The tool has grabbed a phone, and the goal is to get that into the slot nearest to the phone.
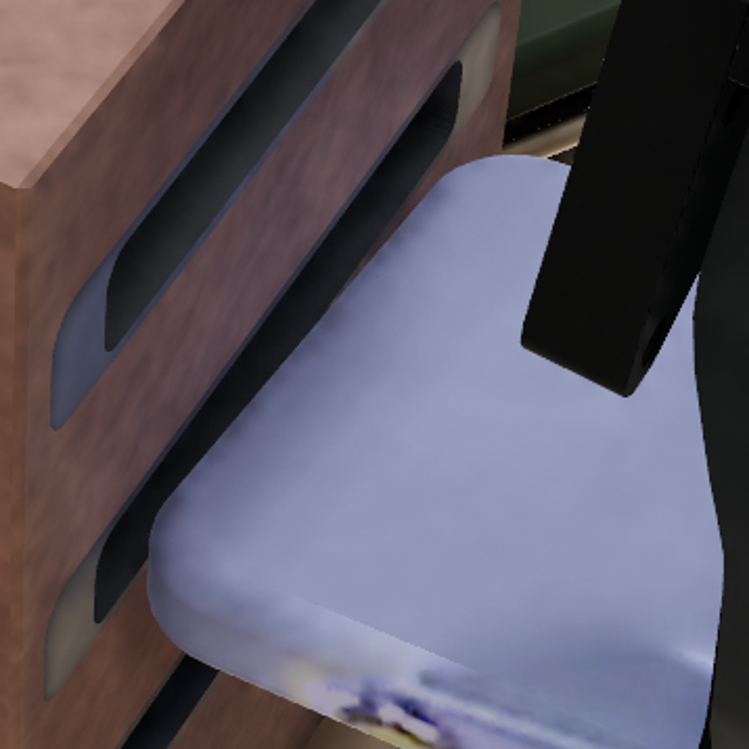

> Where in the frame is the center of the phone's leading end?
(301, 360)

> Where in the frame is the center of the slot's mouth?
(289, 324)

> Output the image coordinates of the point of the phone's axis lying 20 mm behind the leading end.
(518, 444)

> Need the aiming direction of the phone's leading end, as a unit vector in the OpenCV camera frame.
[-0.85, -0.32, 0.41]

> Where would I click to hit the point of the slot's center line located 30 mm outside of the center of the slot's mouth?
(619, 461)

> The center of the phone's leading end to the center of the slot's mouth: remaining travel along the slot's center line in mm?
1.8 mm

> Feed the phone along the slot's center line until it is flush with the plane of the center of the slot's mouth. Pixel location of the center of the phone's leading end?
(281, 351)

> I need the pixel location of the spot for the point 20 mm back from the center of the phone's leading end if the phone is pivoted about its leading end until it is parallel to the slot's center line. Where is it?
(518, 451)

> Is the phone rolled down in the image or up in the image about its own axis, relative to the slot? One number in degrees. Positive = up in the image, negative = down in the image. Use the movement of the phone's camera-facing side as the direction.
6

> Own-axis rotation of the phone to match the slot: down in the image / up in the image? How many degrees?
6° down

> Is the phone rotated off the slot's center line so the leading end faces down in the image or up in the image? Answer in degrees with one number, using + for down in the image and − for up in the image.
1

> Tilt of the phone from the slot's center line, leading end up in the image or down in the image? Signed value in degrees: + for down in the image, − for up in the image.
1

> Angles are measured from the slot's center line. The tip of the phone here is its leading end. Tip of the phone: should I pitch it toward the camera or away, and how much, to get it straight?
Toward, 3°

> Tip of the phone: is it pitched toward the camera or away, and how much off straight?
Away, 3°

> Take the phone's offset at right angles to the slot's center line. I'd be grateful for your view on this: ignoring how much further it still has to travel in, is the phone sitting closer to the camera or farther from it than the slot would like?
farther

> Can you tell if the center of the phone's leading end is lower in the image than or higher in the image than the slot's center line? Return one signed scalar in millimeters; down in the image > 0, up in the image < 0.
2.4
